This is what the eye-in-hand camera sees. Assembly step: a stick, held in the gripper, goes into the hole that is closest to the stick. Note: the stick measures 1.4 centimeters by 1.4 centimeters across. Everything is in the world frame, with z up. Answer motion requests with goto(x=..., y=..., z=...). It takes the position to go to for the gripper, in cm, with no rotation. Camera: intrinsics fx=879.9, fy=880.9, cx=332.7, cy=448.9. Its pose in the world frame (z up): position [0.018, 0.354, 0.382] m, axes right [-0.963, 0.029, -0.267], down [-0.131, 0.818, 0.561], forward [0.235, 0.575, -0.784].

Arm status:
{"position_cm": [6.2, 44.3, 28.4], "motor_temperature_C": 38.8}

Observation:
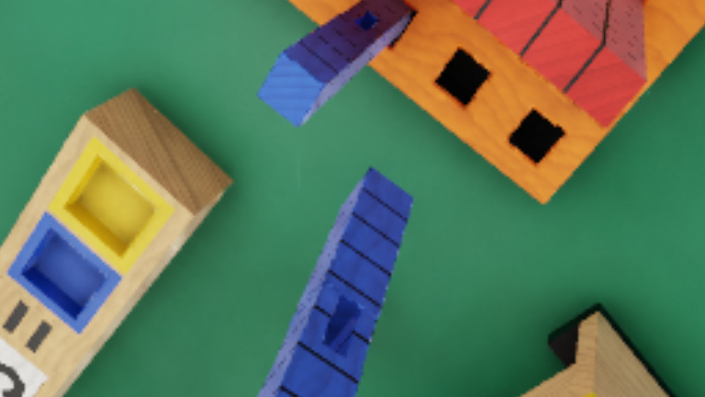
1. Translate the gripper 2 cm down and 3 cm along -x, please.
goto(x=3.2, y=44.3, z=26.4)
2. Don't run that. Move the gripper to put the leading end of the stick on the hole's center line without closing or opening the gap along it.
goto(x=6.0, y=44.1, z=28.4)
